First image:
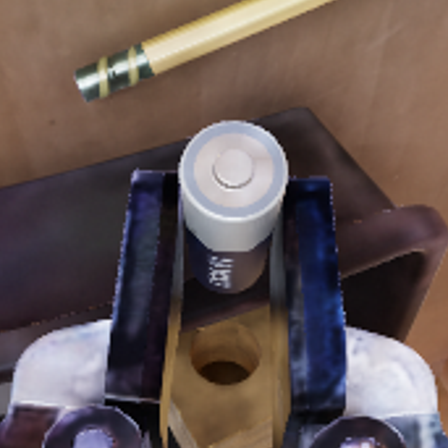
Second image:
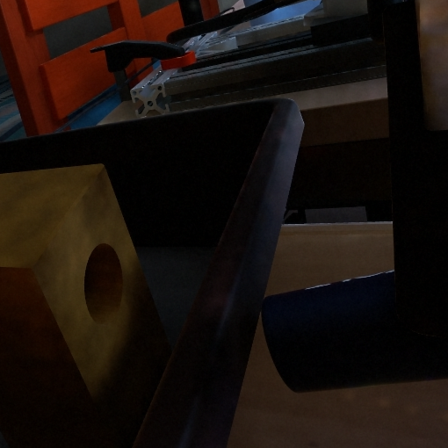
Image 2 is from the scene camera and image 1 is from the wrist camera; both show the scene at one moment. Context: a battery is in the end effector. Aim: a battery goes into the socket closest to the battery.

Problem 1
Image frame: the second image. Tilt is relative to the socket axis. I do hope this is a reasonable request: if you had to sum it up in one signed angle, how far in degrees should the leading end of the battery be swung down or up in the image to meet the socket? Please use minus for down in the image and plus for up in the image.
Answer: +15°
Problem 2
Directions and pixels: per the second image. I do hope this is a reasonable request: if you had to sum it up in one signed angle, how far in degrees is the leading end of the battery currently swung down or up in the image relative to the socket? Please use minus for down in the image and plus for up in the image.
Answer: -15°
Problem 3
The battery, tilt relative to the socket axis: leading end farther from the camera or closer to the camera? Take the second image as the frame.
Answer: farther
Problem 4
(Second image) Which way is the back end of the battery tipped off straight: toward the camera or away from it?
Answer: The back end is tipped toward the camera.
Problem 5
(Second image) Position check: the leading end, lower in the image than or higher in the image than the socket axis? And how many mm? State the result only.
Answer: lower, 7 mm
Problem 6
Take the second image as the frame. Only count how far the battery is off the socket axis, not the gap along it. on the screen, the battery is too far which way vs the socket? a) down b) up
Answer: a
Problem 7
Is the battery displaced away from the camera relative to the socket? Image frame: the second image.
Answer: Yes
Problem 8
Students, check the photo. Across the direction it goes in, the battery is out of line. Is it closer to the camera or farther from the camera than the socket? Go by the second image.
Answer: Farther
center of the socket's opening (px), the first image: [225, 352]
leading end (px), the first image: [227, 257]
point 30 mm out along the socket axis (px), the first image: [229, 290]
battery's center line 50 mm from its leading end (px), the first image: [234, 167]
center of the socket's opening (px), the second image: [104, 284]
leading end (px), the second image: [280, 343]
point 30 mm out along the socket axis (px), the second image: [283, 294]
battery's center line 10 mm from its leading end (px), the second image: [353, 332]
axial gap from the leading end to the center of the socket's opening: 29 mm
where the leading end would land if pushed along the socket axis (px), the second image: [109, 324]
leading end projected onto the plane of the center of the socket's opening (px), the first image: [223, 320]
